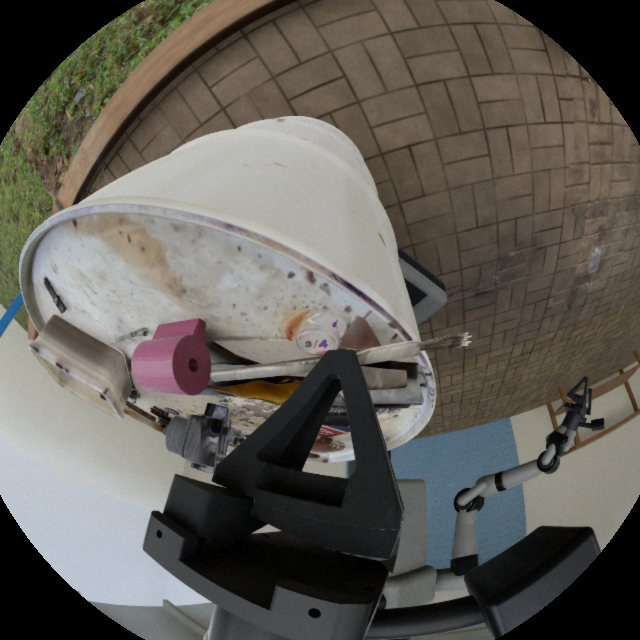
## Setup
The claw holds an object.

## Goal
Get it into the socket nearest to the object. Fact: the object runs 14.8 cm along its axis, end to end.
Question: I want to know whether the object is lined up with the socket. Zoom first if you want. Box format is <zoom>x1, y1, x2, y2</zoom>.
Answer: <zoom>150, 340, 250, 440</zoom>
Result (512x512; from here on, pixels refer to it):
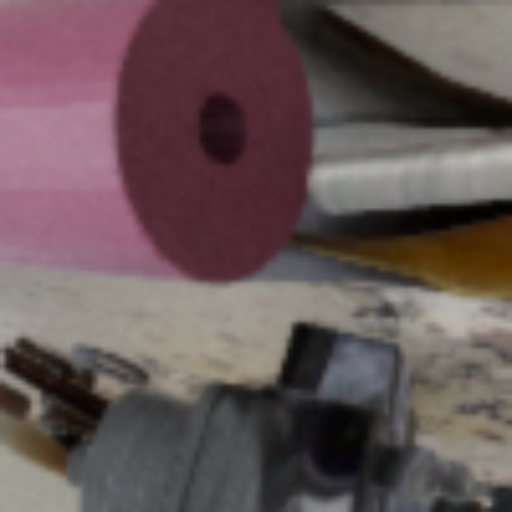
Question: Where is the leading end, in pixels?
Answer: [321, 182]
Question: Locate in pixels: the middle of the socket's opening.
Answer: [222, 129]
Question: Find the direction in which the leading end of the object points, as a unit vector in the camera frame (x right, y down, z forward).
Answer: [-0.96, 0.17, 0.24]
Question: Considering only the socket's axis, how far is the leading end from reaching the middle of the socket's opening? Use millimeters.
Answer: 19.5 mm
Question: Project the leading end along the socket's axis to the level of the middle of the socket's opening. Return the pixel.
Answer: [208, 182]
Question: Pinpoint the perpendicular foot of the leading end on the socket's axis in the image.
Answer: [335, 126]
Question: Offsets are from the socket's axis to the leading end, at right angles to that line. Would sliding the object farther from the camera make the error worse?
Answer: No
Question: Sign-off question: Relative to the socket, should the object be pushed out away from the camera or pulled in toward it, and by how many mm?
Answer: Out away from the camera, 3.3 mm
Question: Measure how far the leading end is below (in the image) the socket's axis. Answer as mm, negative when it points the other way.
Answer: 7.0
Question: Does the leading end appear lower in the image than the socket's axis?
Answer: Yes
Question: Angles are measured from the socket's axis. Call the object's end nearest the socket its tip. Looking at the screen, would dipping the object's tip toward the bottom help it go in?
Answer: No
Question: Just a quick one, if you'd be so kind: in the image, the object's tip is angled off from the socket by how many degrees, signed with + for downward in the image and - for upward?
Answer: +3°
